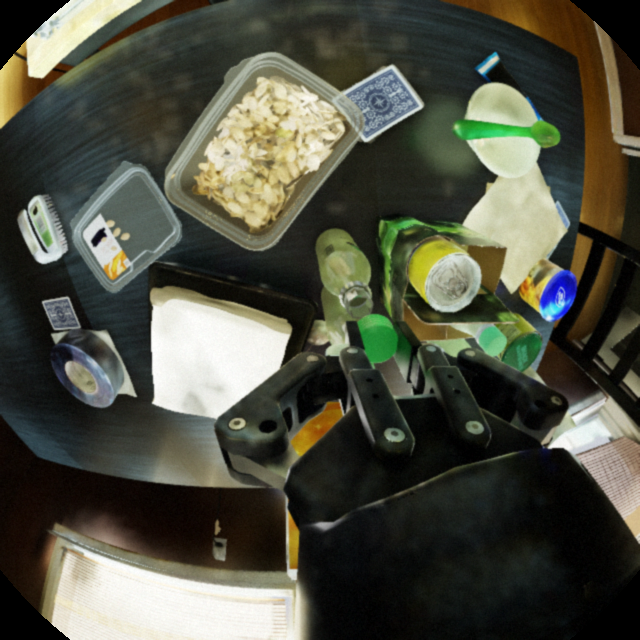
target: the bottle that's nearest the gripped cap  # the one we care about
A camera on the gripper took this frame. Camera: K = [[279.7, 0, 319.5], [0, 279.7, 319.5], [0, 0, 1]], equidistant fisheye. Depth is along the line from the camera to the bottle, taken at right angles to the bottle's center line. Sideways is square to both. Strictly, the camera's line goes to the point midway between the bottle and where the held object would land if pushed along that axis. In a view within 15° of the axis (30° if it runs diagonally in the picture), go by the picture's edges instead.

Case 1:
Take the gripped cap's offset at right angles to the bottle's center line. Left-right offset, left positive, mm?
-1.7 mm

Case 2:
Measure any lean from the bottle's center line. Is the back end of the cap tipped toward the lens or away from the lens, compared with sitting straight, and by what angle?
Toward the lens, 9.2°
